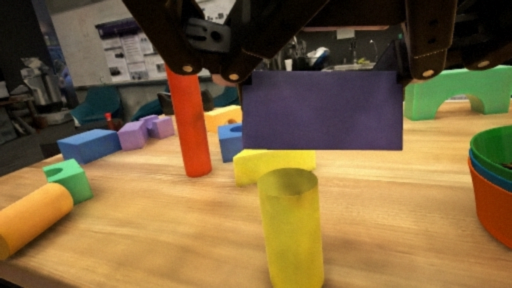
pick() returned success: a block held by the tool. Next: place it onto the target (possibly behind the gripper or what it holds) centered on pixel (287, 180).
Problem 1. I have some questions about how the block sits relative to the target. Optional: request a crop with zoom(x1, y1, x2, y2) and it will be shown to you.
zoom(220, 10, 450, 240)
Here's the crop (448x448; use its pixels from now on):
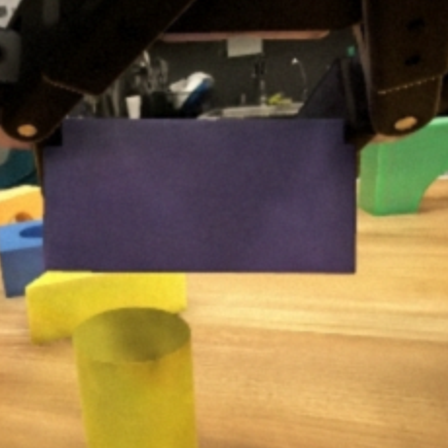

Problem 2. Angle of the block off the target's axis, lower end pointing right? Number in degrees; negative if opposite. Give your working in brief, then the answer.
Lower end at (172, 272)
30 mm back along its center line: (173, 175)
If it were straight, that would be at (166, 176)
The difference has a component of 8.3 px right
At about 3.39 px/mm, that's 8.3 / 3.39 = 2.4 mm
Its top leans asin(2.4 / 30) = 5° that way, so its lower end points left
Answer: -5

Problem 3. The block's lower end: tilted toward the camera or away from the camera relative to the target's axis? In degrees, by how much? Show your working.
If it were straight, the block would be seen about 68° from end-on
It's seen about 89° from end-on
Its top leans 89 - 68 = 21° away from the camera, so its lower end points toward the camera
Answer: Toward, 21 degrees

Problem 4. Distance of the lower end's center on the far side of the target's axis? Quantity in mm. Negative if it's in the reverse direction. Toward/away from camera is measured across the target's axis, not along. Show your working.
Lower end at (172, 272), target at (130, 331)
Gap along the axis ≈ 18.8 mm
Pushed straight on, it lands at (176, 326)
Its miss has a component of 3.1 px away from the camera
Scale that way ≈ 1.46 px/mm
Offset = 3.1 / 1.46 = 2.1 mm
Answer: 2.1

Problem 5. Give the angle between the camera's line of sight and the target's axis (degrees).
62 degrees

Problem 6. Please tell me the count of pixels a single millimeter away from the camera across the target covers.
1.5

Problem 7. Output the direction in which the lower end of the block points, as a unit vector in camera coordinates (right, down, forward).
[0.00, 1.00, 0.00]
